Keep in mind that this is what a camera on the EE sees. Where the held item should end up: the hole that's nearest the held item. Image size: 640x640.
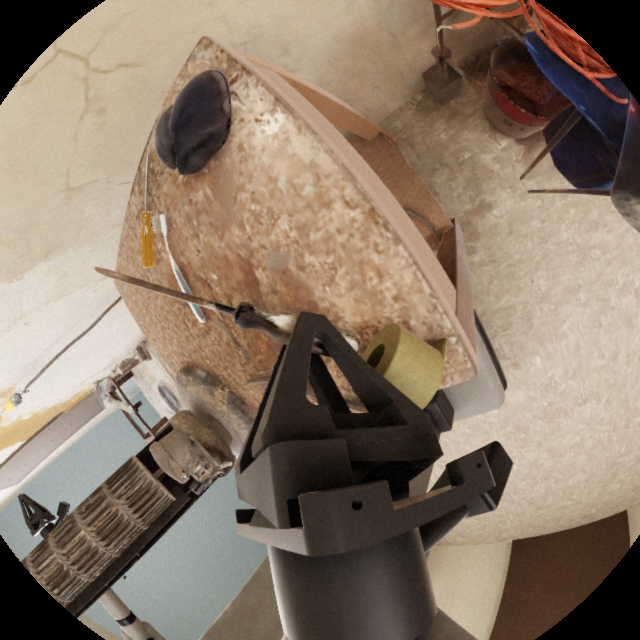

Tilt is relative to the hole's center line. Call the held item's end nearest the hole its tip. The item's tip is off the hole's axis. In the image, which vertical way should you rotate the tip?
Down

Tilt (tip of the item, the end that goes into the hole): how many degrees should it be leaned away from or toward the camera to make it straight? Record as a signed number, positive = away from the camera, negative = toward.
-8.5°

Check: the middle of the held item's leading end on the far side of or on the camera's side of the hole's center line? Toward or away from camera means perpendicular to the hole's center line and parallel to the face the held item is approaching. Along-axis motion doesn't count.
far side

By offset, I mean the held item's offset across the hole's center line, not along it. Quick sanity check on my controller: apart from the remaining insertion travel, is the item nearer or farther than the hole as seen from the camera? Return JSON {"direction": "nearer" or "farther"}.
{"direction": "farther"}
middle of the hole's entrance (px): (374,358)
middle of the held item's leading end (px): (356,347)
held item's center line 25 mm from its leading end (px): (315,336)

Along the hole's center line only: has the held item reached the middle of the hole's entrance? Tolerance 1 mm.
no
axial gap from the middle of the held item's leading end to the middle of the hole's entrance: 11 mm
